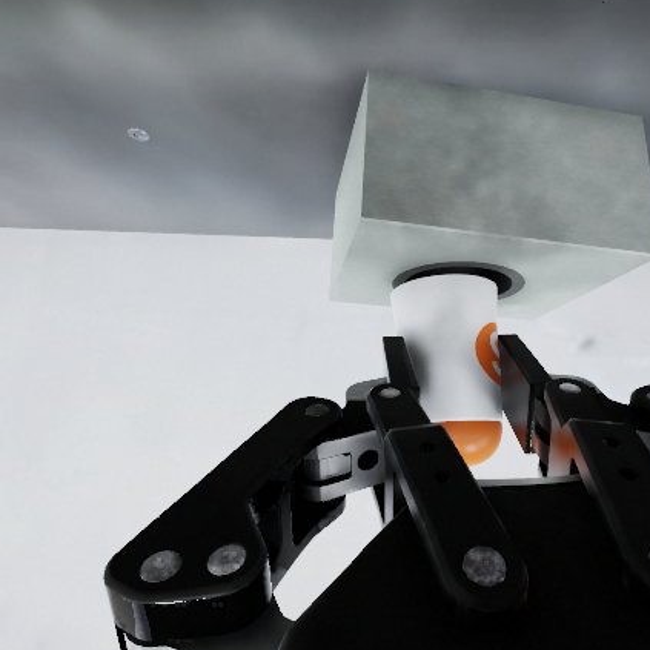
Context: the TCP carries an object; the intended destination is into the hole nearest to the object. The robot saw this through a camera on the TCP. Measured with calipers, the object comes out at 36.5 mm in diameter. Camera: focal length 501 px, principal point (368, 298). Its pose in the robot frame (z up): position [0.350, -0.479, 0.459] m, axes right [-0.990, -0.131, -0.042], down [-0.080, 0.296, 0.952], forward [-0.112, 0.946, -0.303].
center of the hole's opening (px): (457, 285)
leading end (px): (442, 293)
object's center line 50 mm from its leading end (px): (455, 443)
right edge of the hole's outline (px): (512, 285)
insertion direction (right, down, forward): [0.04, -0.95, 0.30]
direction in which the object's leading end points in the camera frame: [-0.03, -0.95, 0.32]
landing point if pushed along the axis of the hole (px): (442, 283)
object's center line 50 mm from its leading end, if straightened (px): (443, 443)
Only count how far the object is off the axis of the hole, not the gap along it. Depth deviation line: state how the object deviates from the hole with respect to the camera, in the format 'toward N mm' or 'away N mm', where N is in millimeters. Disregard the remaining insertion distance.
toward 3 mm
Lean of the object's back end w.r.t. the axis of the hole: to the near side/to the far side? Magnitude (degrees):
near side, 0.5°
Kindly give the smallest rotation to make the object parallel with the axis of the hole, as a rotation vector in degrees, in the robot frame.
[-2, 4, 0]
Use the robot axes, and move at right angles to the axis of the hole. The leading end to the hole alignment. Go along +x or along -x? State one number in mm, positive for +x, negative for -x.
-6
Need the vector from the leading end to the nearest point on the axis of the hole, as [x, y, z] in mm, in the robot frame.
[-5.6, 1.5, 0.0]
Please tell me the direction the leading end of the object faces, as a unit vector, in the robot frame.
[0.07, 0.03, -1.00]
